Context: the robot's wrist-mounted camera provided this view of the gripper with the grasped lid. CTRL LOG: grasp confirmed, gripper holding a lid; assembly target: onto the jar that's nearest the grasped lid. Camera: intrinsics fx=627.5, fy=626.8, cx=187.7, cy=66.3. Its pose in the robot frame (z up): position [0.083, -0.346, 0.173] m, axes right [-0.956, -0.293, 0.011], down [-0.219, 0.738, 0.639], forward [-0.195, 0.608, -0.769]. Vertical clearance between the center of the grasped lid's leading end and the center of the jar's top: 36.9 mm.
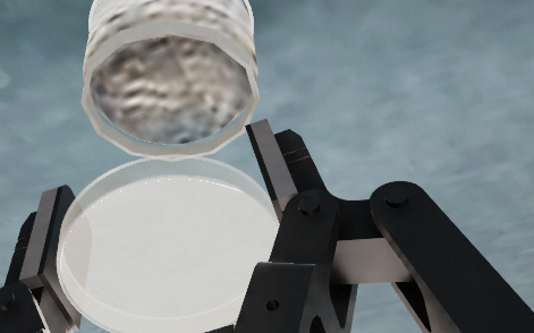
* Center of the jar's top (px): (170, 101)
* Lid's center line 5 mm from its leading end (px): (172, 258)
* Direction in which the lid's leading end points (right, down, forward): [-0.08, -0.48, 0.88]
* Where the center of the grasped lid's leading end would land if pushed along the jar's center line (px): (172, 142)
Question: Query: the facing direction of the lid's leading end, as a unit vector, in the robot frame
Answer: [0.01, 0.21, -0.98]
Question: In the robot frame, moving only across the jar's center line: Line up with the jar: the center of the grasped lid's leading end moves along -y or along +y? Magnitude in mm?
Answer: 16.5 mm -y
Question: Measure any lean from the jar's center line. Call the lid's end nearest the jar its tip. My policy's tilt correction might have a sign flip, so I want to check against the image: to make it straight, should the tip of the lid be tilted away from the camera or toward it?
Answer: The tip should be tilted toward the camera.
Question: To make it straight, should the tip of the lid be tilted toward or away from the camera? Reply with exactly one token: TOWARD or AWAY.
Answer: TOWARD
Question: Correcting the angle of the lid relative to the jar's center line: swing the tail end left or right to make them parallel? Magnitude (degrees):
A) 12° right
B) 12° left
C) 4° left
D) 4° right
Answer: C
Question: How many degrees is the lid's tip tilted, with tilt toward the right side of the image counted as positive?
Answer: -4°
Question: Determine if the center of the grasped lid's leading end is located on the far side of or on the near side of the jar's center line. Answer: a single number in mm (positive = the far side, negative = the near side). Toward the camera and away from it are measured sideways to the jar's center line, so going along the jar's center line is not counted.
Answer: 17.4
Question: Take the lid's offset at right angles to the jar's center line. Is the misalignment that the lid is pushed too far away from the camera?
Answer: Yes
